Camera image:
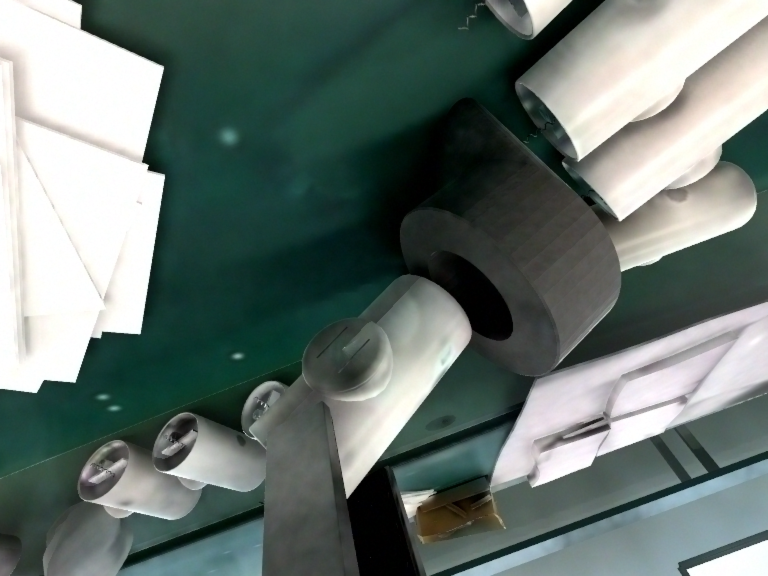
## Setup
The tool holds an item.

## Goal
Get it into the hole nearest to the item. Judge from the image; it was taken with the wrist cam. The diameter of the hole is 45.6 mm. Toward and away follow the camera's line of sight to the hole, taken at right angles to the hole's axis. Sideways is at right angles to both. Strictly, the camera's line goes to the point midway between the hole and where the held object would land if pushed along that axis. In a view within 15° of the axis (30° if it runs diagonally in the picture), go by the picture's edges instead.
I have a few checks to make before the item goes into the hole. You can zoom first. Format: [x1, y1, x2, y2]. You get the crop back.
[90, 60, 550, 520]
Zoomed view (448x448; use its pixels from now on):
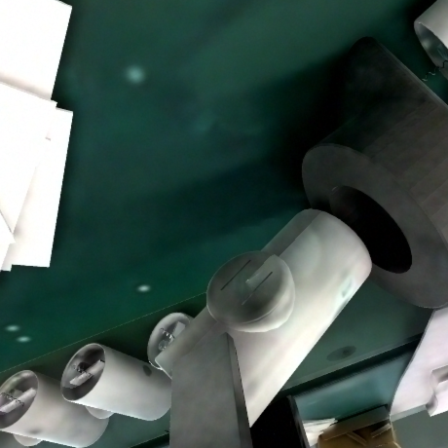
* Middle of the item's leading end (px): (334, 241)
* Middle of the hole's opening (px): (367, 230)
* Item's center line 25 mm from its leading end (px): (302, 278)
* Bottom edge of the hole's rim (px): (404, 272)
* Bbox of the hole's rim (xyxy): [329, 185, 411, 273]
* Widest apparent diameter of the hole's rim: 111 px
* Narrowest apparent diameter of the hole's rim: 47 px
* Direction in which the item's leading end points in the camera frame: [0.64, -0.65, 0.42]
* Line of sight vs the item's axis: 63 degrees
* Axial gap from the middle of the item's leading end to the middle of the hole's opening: 4.3 mm
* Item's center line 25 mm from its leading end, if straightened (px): (296, 274)
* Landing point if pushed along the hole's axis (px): (340, 236)
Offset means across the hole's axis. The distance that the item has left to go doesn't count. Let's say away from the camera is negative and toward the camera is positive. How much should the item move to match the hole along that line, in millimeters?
+27.0 mm
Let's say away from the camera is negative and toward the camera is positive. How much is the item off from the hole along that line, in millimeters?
-27.0 mm
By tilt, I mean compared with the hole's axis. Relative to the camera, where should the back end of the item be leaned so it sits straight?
Away from the camera
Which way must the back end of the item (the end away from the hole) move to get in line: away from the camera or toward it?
Away from the camera
